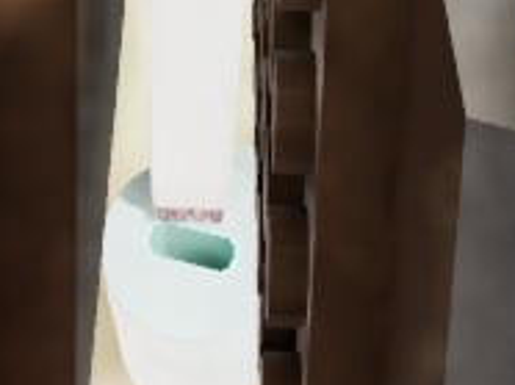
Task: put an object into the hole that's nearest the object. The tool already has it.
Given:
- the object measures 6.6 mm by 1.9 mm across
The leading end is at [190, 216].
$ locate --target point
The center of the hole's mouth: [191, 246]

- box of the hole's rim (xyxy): [148, 222, 234, 270]
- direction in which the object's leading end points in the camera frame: [-0.01, 0.50, 0.87]
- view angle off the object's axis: 18 degrees

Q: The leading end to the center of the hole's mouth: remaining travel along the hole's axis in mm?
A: Unclear from nearly end-on: probably 0 to 17 mm. A side view would settle it.
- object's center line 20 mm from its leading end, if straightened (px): [188, 163]
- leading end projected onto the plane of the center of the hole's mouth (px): [190, 222]

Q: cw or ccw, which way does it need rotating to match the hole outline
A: cw

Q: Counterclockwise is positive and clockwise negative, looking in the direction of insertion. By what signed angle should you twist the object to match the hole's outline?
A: -13°

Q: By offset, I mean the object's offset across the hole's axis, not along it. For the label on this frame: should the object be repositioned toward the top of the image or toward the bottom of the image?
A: Bottom

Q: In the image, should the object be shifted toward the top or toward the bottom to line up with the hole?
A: Toward the bottom

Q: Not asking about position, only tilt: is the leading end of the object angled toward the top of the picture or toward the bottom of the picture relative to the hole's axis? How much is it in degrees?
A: 7 degrees down

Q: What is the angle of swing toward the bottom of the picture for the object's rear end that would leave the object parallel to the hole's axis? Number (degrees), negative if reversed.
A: 7
